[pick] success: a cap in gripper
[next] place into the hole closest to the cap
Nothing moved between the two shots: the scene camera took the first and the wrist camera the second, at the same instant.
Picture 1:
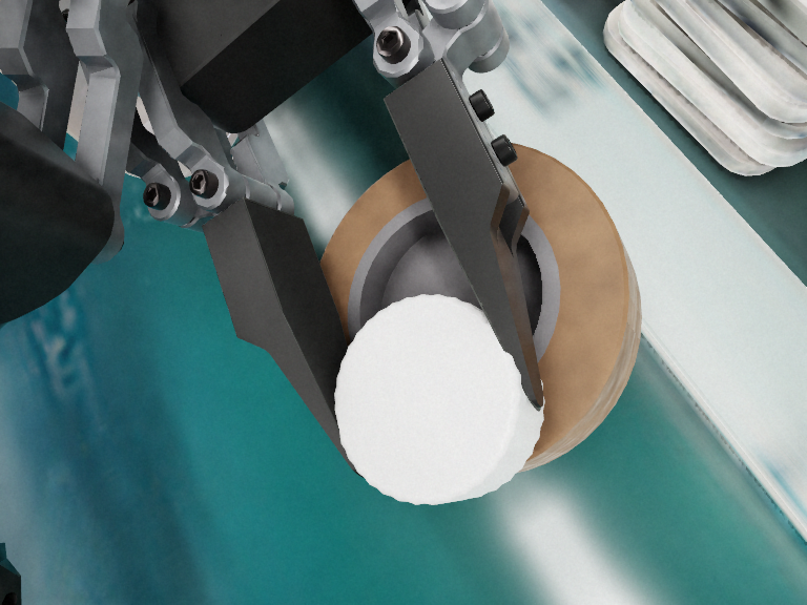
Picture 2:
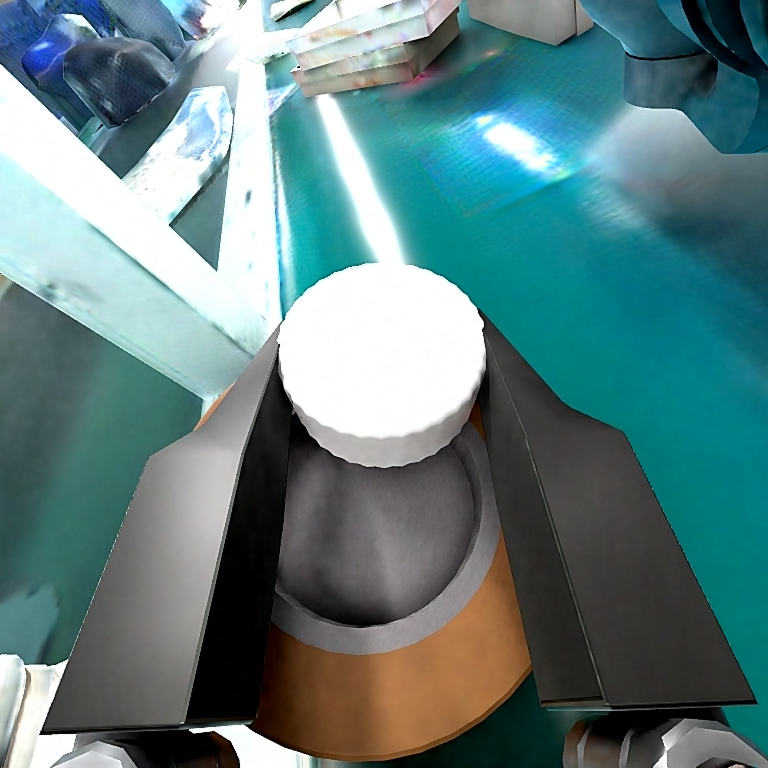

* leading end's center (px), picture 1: (452, 401)
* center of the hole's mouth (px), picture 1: (443, 298)
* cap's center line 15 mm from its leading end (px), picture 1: (416, 394)
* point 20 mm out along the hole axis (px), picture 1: (396, 273)
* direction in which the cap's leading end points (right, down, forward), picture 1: [0.49, 0.23, 0.84]
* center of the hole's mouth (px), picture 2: (363, 490)
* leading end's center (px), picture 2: (384, 380)
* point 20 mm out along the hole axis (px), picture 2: (351, 452)
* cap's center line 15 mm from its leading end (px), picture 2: (381, 336)
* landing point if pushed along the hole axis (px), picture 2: (384, 386)
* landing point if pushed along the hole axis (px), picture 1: (457, 402)

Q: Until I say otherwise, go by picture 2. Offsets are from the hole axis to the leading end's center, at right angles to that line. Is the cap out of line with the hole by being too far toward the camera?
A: No
